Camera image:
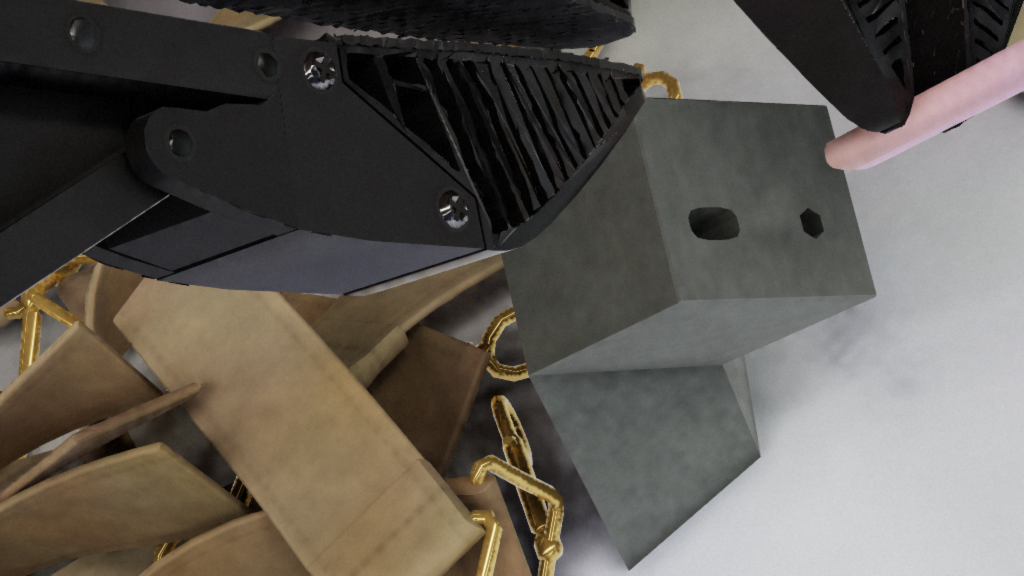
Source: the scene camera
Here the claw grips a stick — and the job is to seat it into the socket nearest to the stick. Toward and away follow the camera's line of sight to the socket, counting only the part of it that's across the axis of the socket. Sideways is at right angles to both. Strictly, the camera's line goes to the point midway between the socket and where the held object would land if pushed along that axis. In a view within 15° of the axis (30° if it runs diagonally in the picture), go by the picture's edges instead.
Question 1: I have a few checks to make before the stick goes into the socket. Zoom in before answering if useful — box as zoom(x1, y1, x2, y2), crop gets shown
zoom(504, 0, 1024, 520)
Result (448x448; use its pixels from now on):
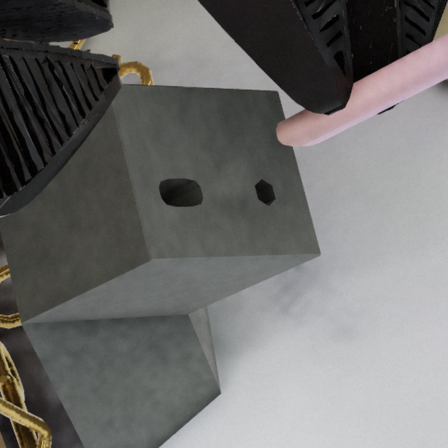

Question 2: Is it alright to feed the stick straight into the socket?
Not yet. Swing the stick's back end 5 degrees away from the camera, pivoting on its leading end. Shift the stick 8.3 mm towards the camera. Then slide it straight in.

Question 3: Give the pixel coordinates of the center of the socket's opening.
(181, 192)

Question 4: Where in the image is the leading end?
(293, 136)

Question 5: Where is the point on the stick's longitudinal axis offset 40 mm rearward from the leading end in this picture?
(426, 67)

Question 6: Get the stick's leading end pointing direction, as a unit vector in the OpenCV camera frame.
[-0.52, 0.29, 0.80]

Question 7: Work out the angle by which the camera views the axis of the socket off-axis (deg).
47 degrees

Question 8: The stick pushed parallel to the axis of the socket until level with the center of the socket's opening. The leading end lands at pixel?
(204, 181)
